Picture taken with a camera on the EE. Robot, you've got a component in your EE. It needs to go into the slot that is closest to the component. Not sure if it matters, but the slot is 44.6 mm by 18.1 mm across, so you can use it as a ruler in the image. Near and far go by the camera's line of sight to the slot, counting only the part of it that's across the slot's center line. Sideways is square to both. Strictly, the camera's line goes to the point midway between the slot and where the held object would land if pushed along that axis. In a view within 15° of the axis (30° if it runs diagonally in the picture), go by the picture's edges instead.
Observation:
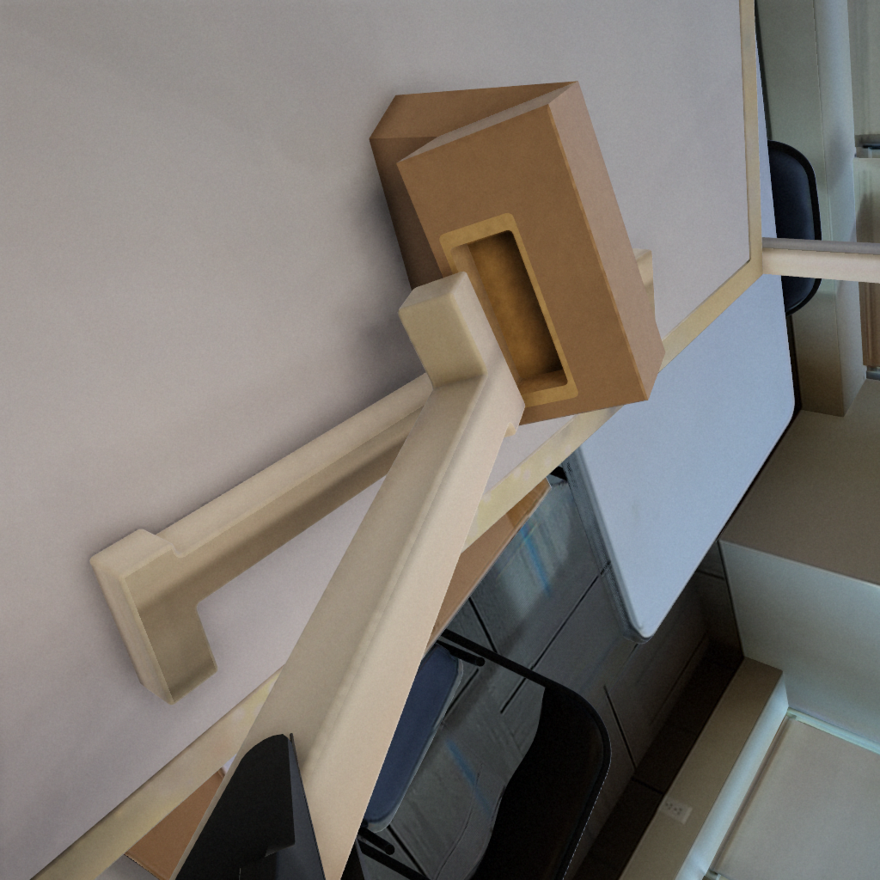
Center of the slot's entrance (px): (510, 317)
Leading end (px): (471, 347)
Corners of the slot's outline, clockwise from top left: (448, 248), (511, 228), (569, 384), (508, 397)
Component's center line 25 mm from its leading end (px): (448, 392)
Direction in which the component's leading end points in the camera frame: [0.25, -0.53, 0.81]
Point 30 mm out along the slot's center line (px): (473, 366)
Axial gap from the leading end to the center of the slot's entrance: 3 mm
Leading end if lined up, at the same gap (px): (506, 322)
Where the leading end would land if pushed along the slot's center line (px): (474, 343)
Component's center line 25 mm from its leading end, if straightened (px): (438, 389)

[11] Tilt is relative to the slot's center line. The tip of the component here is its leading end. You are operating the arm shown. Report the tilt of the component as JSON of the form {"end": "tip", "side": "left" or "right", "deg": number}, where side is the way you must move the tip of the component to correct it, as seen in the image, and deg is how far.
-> {"end": "tip", "side": "right", "deg": 6}

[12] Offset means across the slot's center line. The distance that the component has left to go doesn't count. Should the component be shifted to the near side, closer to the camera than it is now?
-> Yes

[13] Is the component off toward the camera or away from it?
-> away

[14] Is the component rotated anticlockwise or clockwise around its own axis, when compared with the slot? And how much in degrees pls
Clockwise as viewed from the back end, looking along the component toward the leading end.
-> 1° anticlockwise

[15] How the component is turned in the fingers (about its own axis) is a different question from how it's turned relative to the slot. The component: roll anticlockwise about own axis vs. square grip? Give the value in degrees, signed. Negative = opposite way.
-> -1
